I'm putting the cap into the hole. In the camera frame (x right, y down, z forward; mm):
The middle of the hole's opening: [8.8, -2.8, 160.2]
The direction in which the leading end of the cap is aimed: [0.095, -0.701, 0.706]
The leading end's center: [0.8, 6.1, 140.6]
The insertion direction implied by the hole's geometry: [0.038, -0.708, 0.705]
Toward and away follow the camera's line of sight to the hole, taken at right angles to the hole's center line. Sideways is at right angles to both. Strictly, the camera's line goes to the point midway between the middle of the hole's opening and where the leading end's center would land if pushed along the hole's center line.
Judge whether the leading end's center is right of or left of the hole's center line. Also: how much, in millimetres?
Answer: 7.2 mm left

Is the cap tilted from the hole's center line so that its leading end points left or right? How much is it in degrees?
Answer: 3° right

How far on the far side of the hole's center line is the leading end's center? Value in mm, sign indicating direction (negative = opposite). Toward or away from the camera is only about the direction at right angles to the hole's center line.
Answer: -7.7
